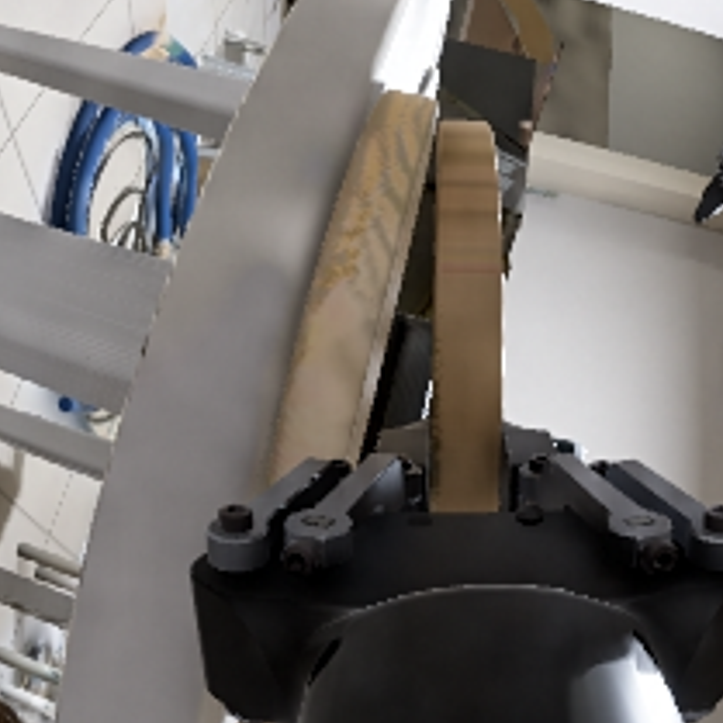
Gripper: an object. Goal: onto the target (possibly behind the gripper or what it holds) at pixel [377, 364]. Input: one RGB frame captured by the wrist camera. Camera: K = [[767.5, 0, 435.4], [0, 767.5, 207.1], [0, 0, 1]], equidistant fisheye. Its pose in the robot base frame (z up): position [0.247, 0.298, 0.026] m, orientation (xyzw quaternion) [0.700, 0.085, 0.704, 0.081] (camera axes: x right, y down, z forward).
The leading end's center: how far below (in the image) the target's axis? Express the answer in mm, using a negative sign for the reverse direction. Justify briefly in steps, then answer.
Leading end at [433, 381], target at [377, 364]
Gap along the axis ≈ 22.8 mm
Pushed straight on, it lands at [377, 368]
Its miss has a component of 3.8 px toward the bottom of the picture
Scale that way ≈ 2.56 px/mm
Offset = 3.8 / 2.56 = 1.5 mm
Answer: 1.5
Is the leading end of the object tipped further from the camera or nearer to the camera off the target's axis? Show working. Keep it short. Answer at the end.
If it were straight, the object would be seen about 93° from end-on
It's seen about 90° from end-on
Its tail end leans 93 - 90 = 3° nearer to the camera, so its leading end points further from the camera
Answer: Further
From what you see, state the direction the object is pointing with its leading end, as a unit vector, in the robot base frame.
[0.01, -0.21, -0.98]
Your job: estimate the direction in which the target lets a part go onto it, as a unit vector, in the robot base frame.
[0.00, 0.00, -1.00]
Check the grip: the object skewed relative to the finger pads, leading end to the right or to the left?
Left
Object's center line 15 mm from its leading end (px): [471, 382]
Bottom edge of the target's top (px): [318, 614]
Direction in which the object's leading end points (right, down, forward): [-1.00, -0.02, 0.01]
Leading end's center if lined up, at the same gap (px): [435, 378]
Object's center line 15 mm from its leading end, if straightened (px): [469, 390]
